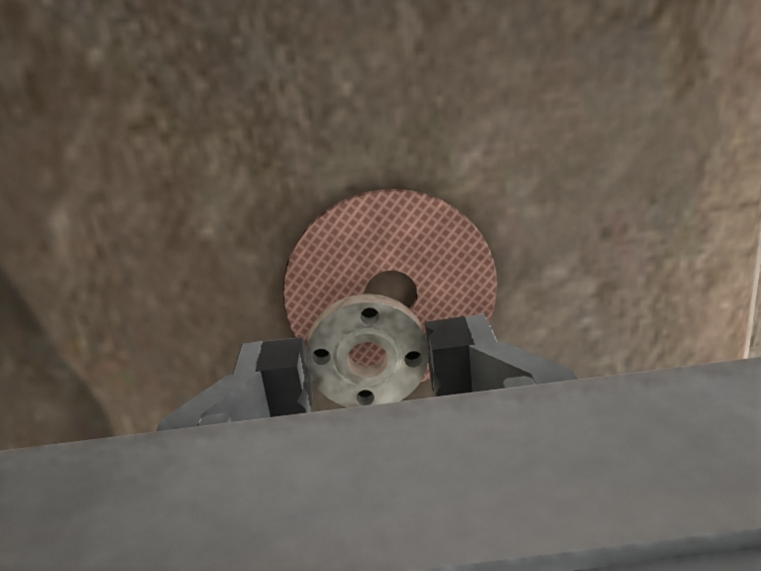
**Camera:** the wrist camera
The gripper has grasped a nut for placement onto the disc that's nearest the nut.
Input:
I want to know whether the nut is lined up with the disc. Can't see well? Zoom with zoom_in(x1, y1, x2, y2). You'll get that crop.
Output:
zoom_in(140, 70, 600, 530)
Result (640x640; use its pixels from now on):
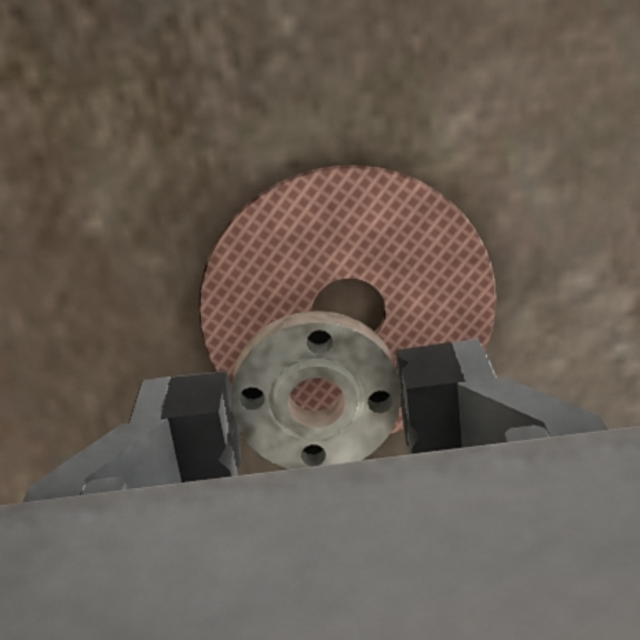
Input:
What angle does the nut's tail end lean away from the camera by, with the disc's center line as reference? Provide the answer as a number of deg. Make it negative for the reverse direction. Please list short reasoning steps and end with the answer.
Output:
If it were straight, the nut would be seen about 28° from end-on
It's seen about 28° from end-on
Its tail end leans 28 - 28 = 0°
So: 0
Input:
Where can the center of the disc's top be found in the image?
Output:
x=348, y=313
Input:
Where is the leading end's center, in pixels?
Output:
x=315, y=386
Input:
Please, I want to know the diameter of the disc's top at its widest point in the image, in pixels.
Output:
299
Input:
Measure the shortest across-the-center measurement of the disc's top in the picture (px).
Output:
273
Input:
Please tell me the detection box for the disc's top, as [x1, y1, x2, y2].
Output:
[199, 168, 495, 441]
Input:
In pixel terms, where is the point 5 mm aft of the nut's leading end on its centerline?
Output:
x=316, y=400
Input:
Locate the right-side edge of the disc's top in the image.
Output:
x=497, y=296
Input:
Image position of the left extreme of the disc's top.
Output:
x=199, y=329
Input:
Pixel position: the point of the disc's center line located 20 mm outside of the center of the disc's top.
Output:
x=355, y=354
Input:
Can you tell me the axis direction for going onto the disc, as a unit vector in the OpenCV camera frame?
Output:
[-0.05, -0.38, 0.92]
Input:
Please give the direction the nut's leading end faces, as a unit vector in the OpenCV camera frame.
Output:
[-0.05, -0.39, 0.92]
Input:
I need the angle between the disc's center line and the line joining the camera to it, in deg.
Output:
24
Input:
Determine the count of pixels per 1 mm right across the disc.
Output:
4.7
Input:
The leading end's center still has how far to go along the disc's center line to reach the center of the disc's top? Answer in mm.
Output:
32.9 mm
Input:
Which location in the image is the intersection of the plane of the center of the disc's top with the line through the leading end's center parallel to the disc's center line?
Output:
x=311, y=314
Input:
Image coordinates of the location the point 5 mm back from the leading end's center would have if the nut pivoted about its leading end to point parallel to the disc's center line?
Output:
x=316, y=400
